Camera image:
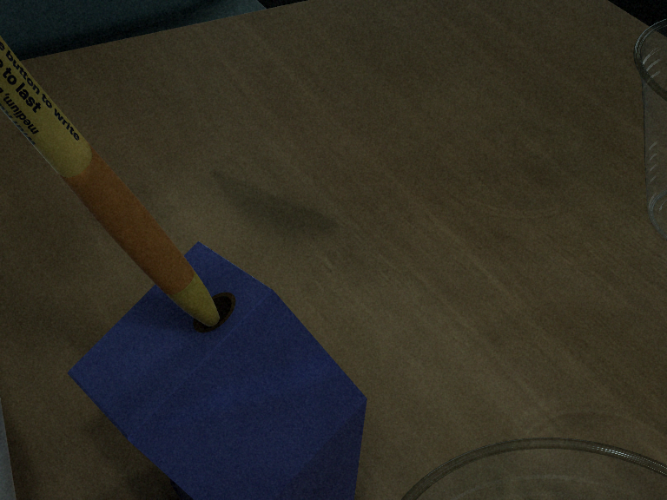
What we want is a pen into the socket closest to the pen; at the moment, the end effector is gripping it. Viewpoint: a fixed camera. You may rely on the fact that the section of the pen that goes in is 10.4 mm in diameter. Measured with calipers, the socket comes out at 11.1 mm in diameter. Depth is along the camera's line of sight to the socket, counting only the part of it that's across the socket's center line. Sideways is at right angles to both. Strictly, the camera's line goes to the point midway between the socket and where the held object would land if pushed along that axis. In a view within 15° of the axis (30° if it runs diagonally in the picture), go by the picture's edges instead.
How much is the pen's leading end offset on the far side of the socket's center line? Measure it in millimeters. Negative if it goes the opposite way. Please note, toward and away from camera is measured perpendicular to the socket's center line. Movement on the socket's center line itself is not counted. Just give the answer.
-6
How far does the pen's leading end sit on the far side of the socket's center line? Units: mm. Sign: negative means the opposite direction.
-6
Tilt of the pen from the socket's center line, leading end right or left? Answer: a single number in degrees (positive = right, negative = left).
-2
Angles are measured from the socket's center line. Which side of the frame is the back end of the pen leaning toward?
Right
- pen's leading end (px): (213, 321)
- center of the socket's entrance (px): (214, 312)
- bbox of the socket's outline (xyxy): [197, 296, 231, 328]
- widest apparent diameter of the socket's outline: 42 px
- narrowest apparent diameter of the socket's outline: 22 px
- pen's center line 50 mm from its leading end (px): (98, 187)
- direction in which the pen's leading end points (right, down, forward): [0.49, 0.67, 0.57]
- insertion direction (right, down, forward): [0.51, 0.65, 0.56]
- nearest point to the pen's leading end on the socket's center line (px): (209, 307)
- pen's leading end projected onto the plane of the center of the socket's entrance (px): (218, 326)
